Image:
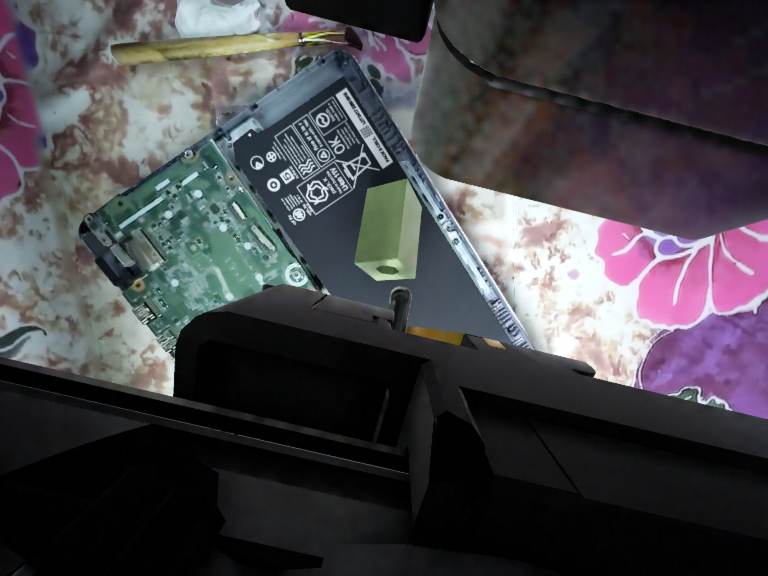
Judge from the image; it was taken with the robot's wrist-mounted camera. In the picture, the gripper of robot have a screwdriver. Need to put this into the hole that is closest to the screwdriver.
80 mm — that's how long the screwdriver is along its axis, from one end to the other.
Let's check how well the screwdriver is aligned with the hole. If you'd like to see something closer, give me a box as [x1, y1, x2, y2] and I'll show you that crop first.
[360, 250, 460, 350]
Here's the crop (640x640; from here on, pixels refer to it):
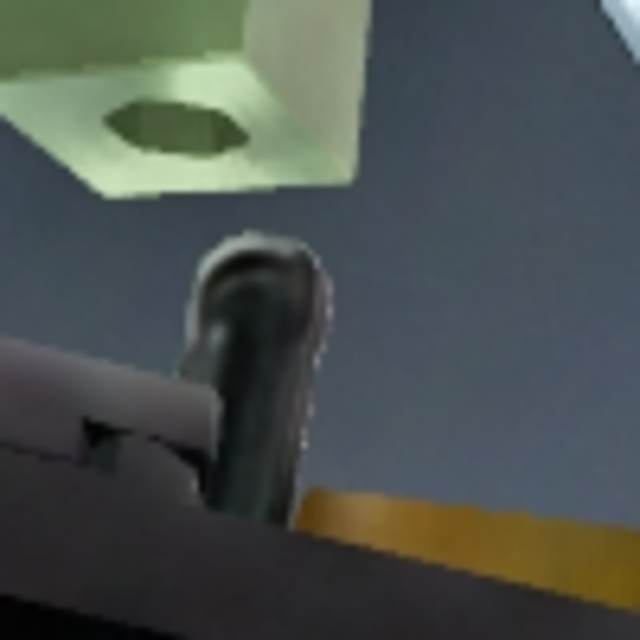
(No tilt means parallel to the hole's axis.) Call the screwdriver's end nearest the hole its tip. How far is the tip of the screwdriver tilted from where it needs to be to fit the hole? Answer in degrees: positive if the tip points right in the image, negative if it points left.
+5°
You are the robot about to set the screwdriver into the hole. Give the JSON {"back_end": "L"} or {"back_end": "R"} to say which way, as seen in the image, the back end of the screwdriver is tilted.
{"back_end": "L"}
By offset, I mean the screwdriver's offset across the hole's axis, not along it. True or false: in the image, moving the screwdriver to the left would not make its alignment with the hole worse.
True
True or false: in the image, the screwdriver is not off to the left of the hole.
True
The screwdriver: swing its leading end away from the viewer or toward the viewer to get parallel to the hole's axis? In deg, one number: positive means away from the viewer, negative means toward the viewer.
-6
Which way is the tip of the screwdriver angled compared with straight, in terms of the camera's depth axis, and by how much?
Away from the camera, 6°
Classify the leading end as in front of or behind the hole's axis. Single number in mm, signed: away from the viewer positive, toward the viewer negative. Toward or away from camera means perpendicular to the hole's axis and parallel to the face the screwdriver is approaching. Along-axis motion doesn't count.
-1.9
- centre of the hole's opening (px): (176,129)
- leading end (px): (271,251)
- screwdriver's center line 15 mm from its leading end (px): (233,440)
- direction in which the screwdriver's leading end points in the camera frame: [0.21, -0.89, 0.40]
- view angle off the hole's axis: 67°
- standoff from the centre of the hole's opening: 9.6 mm
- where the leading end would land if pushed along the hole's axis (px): (284,132)
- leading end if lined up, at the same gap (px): (161,245)
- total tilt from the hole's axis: 7°
